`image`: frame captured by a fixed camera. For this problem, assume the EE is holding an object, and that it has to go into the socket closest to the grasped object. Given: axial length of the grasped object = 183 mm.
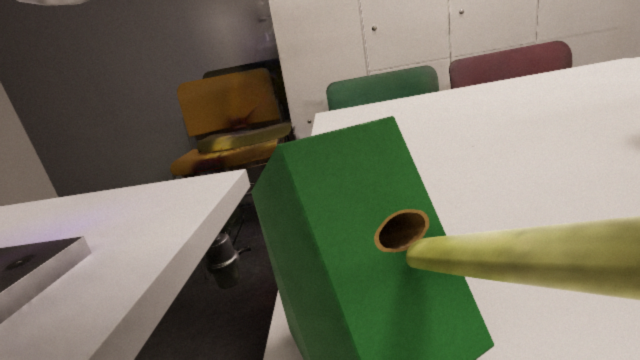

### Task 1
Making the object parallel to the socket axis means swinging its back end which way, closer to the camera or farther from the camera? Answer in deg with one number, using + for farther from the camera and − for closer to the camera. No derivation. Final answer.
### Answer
14.2

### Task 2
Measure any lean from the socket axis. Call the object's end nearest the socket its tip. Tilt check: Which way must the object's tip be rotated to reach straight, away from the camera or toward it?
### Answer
The tip must be rotated 14.2° toward the camera.

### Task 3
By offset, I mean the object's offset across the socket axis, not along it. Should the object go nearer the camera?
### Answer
Yes

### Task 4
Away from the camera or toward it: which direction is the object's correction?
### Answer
Toward the camera.

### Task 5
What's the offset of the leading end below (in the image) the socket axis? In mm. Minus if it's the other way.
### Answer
6.4

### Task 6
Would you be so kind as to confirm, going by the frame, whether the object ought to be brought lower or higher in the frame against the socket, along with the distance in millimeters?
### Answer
Higher, 6.4 mm

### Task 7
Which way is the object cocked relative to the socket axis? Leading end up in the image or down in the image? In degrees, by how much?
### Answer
up, 1.5 degrees

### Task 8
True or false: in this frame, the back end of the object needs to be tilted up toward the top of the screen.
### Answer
True
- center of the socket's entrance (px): [402, 230]
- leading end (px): [422, 252]
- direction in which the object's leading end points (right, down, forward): [-0.10, 0.22, 0.97]
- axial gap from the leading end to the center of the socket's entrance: 2.9 mm
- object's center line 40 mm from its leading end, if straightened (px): [592, 235]
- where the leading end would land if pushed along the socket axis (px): [415, 252]
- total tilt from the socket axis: 14.3 degrees
